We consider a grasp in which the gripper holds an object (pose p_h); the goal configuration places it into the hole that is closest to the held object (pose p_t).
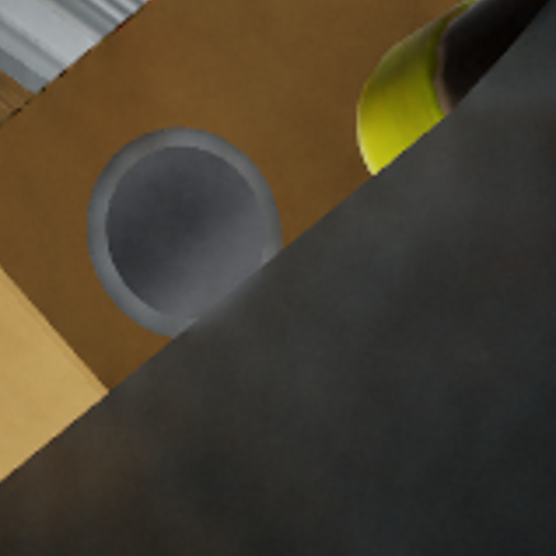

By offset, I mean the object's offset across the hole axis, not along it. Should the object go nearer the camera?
Yes

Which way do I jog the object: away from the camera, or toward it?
toward

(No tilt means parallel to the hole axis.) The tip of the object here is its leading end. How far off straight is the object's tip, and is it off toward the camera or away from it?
9°, away from the camera

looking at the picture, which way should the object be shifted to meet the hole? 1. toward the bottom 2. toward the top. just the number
2

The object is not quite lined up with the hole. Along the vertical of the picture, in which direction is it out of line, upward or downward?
Downward

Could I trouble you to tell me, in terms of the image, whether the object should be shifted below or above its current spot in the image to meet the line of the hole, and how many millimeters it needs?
Above, 3.2 mm
